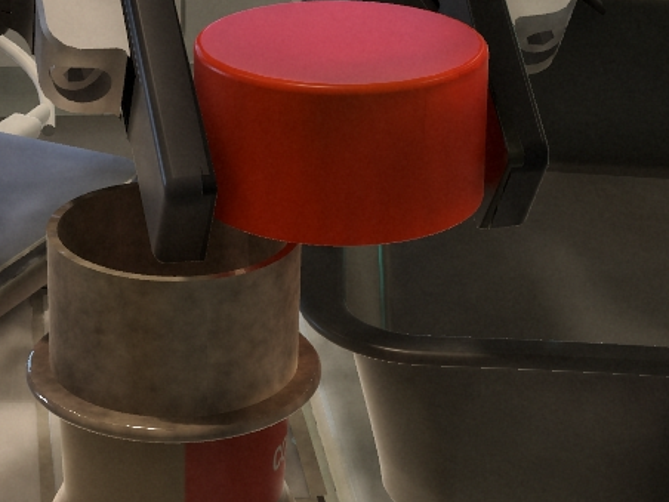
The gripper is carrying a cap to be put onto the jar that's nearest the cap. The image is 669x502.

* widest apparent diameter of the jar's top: 256 px
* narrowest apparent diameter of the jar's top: 101 px
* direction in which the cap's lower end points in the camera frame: [-0.03, 0.91, 0.41]
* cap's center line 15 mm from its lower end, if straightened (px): (343, 96)
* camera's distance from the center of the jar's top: 32.7 cm
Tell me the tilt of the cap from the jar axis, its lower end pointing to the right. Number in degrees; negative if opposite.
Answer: 1
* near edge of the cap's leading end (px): (344, 247)
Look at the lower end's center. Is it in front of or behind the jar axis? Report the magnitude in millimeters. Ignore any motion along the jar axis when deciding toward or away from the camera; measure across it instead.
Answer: 0.6 mm behind
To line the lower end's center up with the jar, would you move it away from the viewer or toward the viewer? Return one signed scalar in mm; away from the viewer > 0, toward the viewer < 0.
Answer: -0.6
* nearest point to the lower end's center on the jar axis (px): (175, 189)
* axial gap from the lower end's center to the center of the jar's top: 6.1 mm
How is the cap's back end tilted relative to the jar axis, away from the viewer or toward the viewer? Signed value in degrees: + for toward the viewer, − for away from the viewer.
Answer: -1
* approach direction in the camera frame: [-0.06, 0.90, 0.43]
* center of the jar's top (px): (174, 228)
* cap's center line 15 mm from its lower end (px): (341, 96)
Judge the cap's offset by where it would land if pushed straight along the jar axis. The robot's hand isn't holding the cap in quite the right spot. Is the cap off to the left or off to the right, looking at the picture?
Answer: It's off to the right.
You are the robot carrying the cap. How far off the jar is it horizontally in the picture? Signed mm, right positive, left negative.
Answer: +24.4 mm
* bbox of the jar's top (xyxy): [45, 179, 301, 281]
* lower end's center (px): (340, 192)
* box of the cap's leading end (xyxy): [196, 143, 482, 247]
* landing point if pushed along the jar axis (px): (339, 230)
